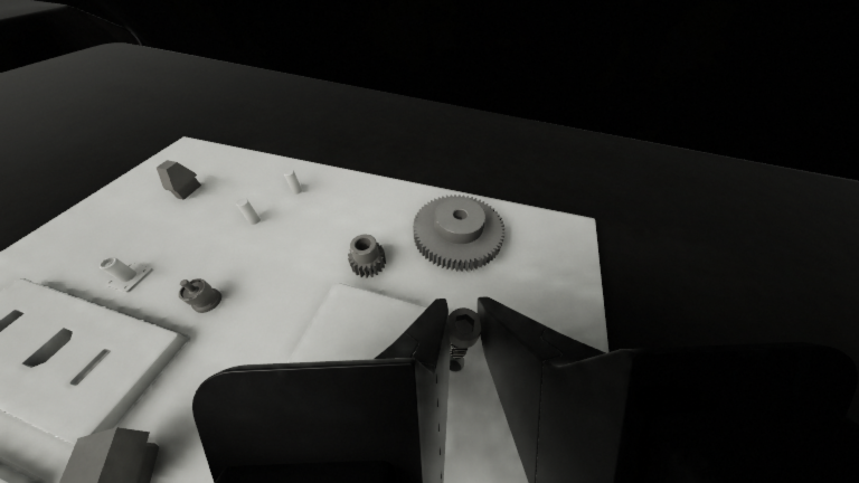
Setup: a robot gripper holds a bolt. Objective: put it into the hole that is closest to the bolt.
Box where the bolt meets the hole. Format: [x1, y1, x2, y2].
[380, 310, 500, 430]
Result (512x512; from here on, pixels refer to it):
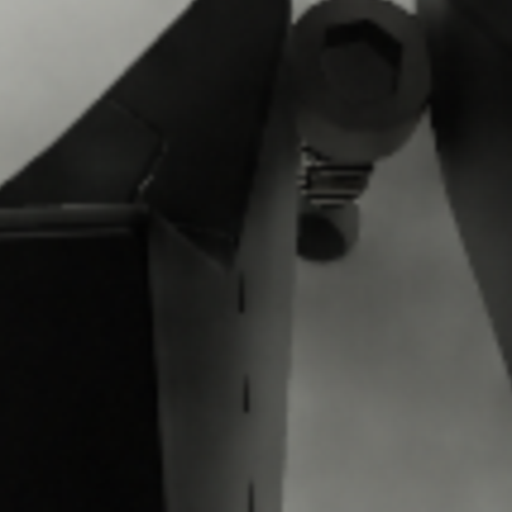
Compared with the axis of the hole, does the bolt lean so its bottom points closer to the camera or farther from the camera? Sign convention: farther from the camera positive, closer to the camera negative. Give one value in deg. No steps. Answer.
0
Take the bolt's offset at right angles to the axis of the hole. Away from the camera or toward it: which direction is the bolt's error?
Away from the camera.
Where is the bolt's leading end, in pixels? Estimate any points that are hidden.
(330, 167)
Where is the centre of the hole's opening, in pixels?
(319, 218)
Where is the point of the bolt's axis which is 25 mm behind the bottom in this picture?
(356, 73)
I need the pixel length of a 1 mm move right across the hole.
9.3
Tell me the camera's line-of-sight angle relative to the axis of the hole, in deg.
17 degrees
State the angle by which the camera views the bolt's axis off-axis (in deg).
19 degrees
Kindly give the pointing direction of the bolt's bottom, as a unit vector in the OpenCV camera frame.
[-0.01, 0.63, 0.78]
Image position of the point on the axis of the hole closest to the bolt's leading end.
(328, 182)
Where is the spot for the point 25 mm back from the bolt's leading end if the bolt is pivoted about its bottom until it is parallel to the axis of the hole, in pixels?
(354, 71)
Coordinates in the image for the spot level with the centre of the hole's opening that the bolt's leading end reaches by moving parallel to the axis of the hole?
(320, 203)
